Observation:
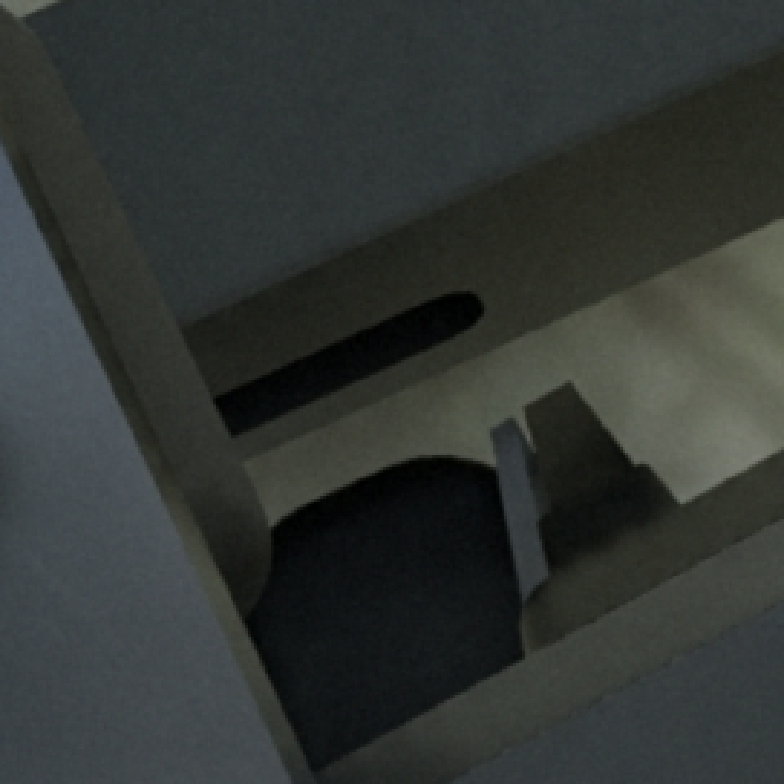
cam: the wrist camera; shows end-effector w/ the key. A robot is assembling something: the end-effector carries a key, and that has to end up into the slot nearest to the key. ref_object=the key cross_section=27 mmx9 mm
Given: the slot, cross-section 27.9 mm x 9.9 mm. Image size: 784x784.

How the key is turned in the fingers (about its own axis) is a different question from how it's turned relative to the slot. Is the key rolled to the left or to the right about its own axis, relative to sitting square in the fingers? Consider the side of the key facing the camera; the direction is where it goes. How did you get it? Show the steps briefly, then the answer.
Across its leading end, its midline runs from [252, 535] to [453, 445]
Square in the fingers, that would run from [255, 537] to [451, 441]
So it's rolled about 5° to the right
Final answer: right
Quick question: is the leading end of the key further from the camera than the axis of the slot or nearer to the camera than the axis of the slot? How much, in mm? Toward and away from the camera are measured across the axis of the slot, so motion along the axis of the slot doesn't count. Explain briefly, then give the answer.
Leading end at [352, 490], slot at [317, 375]
Gap along the axis ≈ 7.2 mm
Pushed straight in, it lands at [322, 409]
Its miss has a component of 32.7 px further from the camera
Scale that way ≈ 4.32 px/mm
Offset = 32.7 / 4.32 = 7.6 mm
Final answer: 7.6 mm further
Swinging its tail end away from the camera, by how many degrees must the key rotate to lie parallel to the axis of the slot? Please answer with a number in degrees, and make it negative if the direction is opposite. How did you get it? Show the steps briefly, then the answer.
If it were straight, the key would be seen about 73° from end-on
It's seen about 68° from end-on
Its tail end leans 73 - 68 = 5° nearer to the camera, so its leading end points further from the camera
Final answer: 5
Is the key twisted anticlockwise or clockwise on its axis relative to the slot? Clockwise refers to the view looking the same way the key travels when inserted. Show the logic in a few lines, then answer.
Across its leading end, its midline runs from [252, 535] to [453, 445]
Matched to the slot, that would run from [254, 536] to [452, 443]
So it's rolled about 3° clockwise
Final answer: clockwise
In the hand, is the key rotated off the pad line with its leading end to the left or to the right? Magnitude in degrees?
3 deg right
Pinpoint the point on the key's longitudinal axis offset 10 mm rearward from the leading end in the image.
[398, 605]
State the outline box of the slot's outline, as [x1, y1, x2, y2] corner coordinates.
[150, 292, 485, 454]
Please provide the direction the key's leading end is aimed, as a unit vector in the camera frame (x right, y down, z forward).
[-0.35, -0.78, 0.52]
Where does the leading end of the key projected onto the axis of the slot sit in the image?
[350, 459]
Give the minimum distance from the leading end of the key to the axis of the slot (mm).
7.6
